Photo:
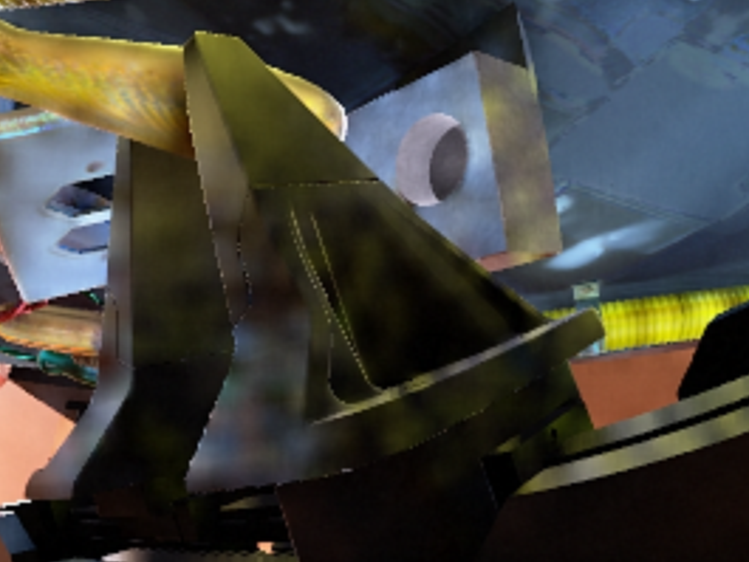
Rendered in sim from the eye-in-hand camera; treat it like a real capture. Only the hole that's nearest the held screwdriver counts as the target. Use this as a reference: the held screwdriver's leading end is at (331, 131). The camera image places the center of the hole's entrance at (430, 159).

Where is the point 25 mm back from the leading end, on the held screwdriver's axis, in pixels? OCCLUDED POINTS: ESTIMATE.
(231, 112)

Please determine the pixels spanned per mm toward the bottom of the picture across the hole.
4.3

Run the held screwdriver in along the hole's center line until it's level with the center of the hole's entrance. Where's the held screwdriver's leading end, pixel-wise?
(423, 149)

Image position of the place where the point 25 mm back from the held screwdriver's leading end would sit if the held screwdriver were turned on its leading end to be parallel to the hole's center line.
(231, 110)

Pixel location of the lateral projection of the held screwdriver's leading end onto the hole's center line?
(337, 142)

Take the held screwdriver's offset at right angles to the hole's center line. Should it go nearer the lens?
Yes

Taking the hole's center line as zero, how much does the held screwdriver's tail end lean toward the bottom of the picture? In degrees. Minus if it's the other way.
1

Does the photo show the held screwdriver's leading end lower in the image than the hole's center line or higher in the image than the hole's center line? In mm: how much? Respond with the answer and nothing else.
2.1 mm higher

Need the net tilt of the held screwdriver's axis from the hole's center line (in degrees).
1
